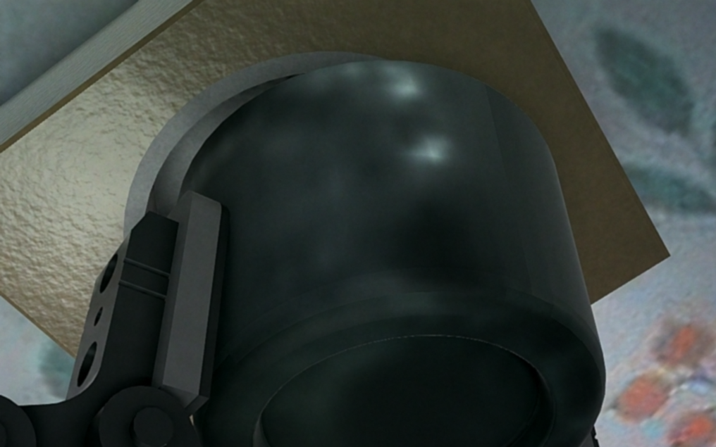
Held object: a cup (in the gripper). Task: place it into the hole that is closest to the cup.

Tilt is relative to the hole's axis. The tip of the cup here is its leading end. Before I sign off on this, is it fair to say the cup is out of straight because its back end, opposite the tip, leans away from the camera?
Yes

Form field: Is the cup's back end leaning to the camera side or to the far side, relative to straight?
The back end leans 12° to the far side.

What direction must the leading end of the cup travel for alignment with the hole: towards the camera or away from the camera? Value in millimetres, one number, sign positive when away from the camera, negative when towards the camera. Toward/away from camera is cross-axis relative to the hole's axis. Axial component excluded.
7.9

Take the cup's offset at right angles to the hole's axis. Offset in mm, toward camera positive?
7.9 mm

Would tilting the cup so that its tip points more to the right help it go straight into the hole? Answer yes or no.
no
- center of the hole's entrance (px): x=324, y=242
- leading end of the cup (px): x=370, y=229
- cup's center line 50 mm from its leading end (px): x=405, y=437
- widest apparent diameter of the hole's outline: 354 px
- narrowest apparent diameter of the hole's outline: 306 px
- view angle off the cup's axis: 41°
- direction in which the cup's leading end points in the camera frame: [-0.10, -0.65, 0.75]
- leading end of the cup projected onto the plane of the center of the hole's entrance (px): x=360, y=200
